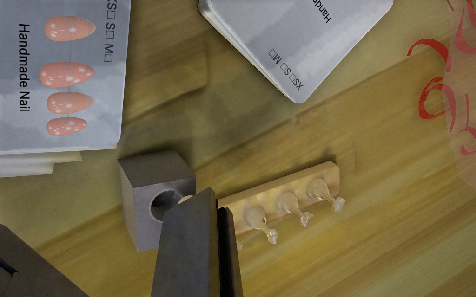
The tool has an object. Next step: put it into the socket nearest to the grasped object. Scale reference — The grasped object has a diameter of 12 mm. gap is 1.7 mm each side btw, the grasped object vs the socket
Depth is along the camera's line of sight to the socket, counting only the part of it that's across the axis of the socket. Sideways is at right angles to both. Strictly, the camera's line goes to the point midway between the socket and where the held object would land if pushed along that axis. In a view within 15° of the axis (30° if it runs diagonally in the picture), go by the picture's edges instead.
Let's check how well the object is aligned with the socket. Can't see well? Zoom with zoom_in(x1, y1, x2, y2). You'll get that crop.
zoom_in(130, 150, 230, 250)
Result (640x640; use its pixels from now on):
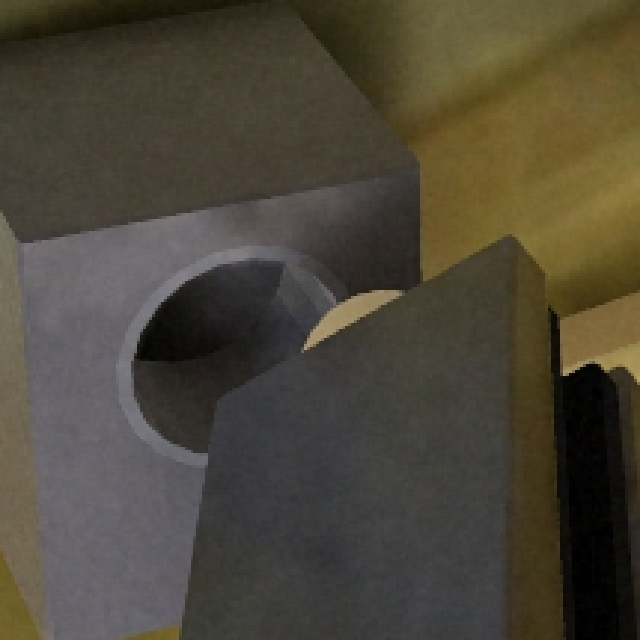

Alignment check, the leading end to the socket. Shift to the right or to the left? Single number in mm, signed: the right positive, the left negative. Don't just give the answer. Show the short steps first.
Leading end at (375, 375), socket at (240, 358)
Gap along the axis ≈ 9.8 mm
Pushed straight in, it lands at (328, 309)
Its miss has a component of 100.5 px to the right
Scale that way ≈ 14.42 px/mm
Offset = 100.5 / 14.42 = 7.0 mm
Answer: -7.0

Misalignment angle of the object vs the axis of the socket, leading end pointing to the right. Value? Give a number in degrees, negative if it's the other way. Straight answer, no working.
-9

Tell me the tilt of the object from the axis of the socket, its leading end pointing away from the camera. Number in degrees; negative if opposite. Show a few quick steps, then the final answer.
Leading end at (375, 375)
10 mm back along its center line: (437, 418)
If it were straight, that would be at (426, 448)
The difference has a component of 15.9 px nearer to the camera
At about 12.23 px/mm, that's 15.9 / 12.23 = 1.3 mm
Its tail end leans asin(1.3 / 10) = 7° that way, so its leading end points further from the camera
Answer: 7
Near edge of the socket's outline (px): (187, 280)
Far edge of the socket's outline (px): (291, 432)
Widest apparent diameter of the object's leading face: 179 px
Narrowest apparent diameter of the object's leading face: 153 px
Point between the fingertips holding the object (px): (437, 411)
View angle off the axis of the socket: 34 deg
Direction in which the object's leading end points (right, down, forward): [-0.50, -0.18, 0.85]
